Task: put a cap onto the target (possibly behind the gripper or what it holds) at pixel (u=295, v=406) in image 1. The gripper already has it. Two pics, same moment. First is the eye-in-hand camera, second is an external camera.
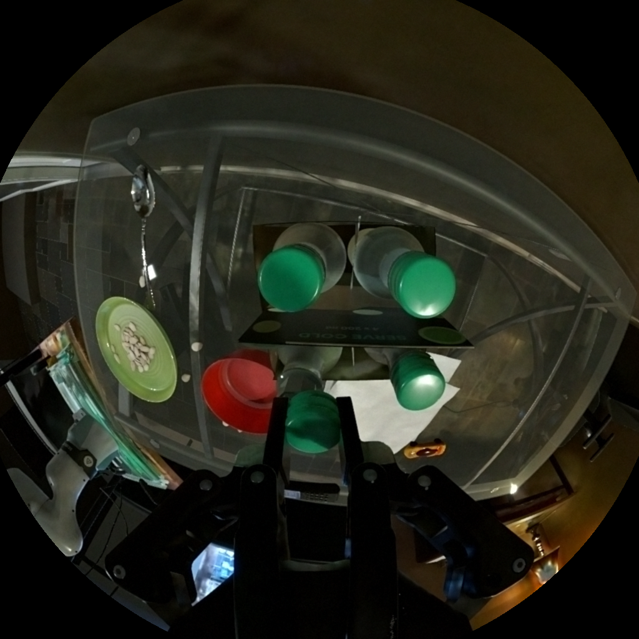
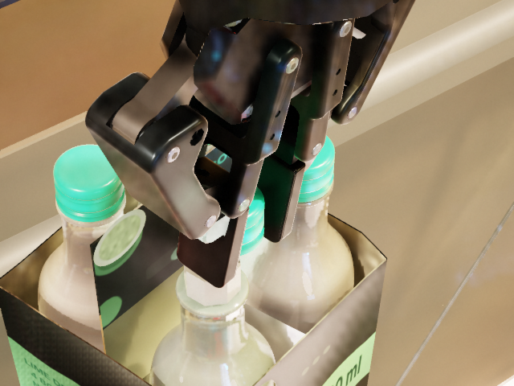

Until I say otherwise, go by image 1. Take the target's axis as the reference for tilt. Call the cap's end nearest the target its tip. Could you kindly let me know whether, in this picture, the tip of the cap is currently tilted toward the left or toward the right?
The tip is tilted toward the left.
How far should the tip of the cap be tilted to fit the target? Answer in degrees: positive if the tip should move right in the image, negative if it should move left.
+3.5°
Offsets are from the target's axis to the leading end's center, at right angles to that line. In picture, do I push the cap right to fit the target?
No
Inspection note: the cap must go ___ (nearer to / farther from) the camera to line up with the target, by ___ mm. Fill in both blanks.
Farther from, 3.1 mm
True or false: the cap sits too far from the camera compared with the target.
False
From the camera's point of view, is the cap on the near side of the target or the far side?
The near side.
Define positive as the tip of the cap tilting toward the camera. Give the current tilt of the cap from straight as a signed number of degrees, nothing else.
-4.5
